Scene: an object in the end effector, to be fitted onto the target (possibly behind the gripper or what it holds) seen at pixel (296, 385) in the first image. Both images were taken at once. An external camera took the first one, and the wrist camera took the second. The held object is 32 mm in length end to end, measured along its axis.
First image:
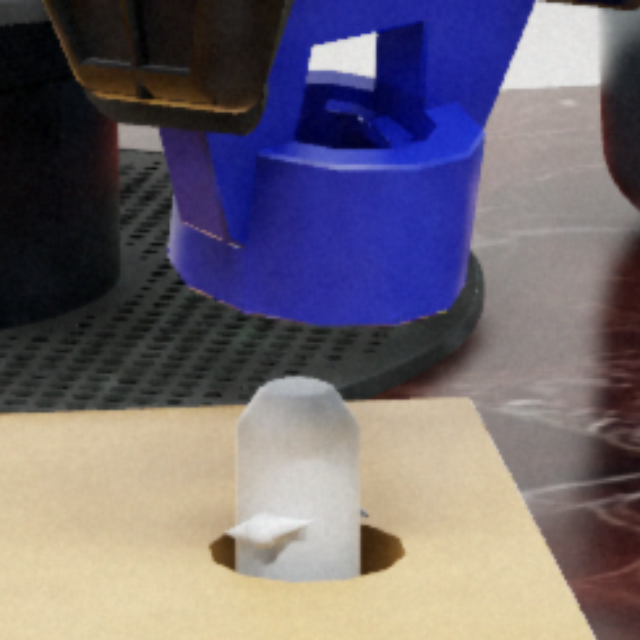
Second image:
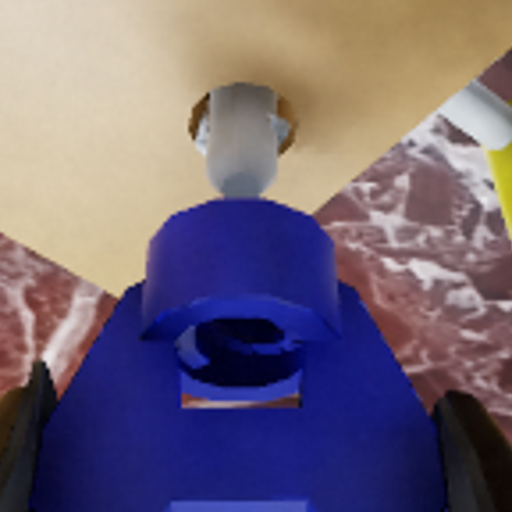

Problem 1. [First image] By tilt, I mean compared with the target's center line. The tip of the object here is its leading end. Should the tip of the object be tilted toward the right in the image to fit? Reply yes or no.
yes
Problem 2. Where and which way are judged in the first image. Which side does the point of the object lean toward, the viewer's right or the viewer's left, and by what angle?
The viewer's left, 6°
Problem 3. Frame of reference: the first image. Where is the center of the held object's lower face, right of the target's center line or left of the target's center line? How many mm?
right, 1.4 mm
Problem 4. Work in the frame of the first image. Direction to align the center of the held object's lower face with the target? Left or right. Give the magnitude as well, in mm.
left, 1.4 mm
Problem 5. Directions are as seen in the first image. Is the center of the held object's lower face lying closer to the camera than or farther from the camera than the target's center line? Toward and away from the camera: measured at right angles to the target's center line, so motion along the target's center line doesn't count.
closer
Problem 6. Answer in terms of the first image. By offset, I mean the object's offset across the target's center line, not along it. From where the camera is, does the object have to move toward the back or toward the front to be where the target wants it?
back
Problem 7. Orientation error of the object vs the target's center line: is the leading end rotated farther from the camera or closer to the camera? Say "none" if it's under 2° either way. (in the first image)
farther
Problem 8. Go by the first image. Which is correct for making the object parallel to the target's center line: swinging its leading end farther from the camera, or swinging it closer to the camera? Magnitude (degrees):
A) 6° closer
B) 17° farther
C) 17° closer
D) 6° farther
A
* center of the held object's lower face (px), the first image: (315, 276)
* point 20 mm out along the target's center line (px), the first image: (296, 119)
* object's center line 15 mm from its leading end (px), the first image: (339, 79)
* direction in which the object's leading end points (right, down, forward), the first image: [-0.08, 0.90, 0.43]
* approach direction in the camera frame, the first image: [0.02, 0.94, 0.34]
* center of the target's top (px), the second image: (241, 187)
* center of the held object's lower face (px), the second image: (241, 252)
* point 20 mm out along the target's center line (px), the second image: (239, 324)
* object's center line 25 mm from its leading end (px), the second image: (239, 482)
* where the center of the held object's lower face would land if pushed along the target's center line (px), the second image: (241, 198)
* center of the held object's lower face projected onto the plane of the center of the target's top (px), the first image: (315, 390)
